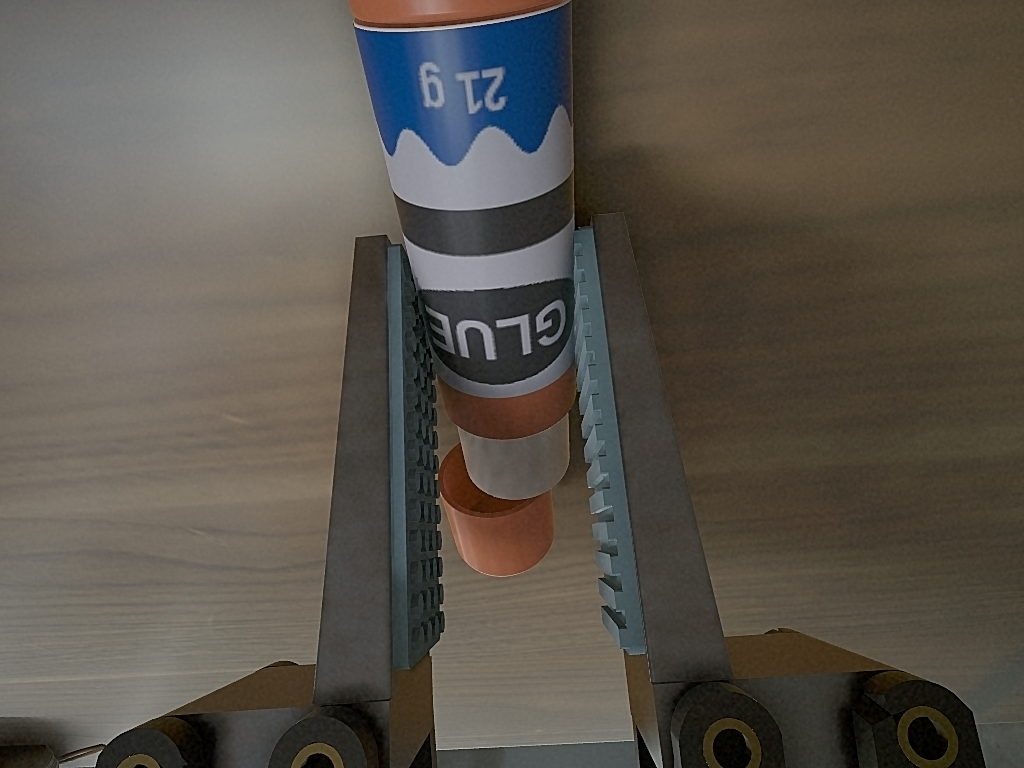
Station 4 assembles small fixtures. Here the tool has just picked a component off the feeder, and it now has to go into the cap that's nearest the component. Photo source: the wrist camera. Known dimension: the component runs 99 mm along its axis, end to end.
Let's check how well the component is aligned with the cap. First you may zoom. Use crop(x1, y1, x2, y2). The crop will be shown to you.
crop(310, 120, 820, 630)
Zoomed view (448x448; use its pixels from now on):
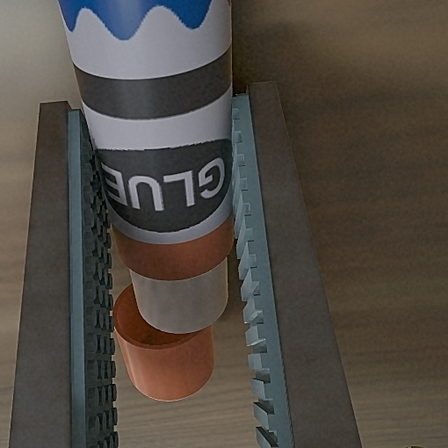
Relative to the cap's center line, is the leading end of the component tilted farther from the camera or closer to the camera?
farther
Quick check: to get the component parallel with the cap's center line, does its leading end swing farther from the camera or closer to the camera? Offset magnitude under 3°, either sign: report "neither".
neither
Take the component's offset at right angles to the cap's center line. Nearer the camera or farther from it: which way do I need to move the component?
Farther from it.
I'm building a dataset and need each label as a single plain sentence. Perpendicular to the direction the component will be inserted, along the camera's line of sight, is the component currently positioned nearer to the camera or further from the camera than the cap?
It is positioned nearer to the camera.
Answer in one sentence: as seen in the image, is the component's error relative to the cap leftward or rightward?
Its error is rightward.
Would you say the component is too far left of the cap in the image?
No
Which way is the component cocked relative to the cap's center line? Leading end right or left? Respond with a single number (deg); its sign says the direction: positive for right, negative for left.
-1
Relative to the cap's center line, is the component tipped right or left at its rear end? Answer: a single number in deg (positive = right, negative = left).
1
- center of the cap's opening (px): (161,308)
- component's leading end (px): (182,296)
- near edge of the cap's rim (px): (166,344)
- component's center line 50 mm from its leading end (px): (160,117)
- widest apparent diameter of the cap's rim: 90 px
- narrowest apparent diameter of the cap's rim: 67 px
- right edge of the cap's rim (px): (205,300)
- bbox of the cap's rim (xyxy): [117, 276, 205, 344]
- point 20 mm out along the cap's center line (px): (150,252)
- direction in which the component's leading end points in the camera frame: [0.09, 0.74, 0.66]
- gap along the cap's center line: 6 mm
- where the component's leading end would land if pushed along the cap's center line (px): (184,311)
